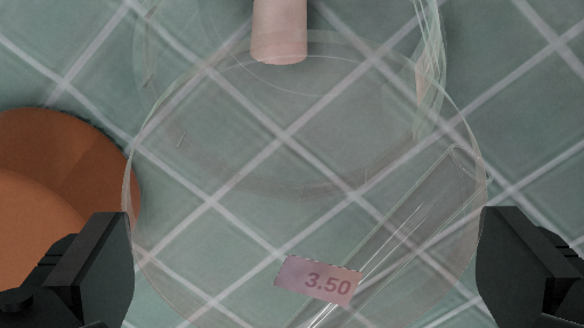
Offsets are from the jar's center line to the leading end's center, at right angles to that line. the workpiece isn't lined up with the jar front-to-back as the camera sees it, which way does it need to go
forward, toward the camera
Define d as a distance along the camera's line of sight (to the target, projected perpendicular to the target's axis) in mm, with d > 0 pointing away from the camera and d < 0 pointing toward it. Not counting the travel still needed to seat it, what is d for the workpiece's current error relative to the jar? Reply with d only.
18.6
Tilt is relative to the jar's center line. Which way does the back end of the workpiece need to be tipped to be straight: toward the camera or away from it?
The back end needs to be tipped away from the camera.
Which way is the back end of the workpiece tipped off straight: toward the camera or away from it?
The back end is tipped toward the camera.
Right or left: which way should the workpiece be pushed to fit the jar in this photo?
It should be pushed to the left.
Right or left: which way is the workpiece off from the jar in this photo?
It's off to the right.
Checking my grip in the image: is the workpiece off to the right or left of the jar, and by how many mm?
Right, 10.9 mm
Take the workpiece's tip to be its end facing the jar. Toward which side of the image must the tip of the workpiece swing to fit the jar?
Right
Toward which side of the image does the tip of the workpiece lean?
Left
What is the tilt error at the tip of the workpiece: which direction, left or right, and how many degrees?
Left, 7.1°
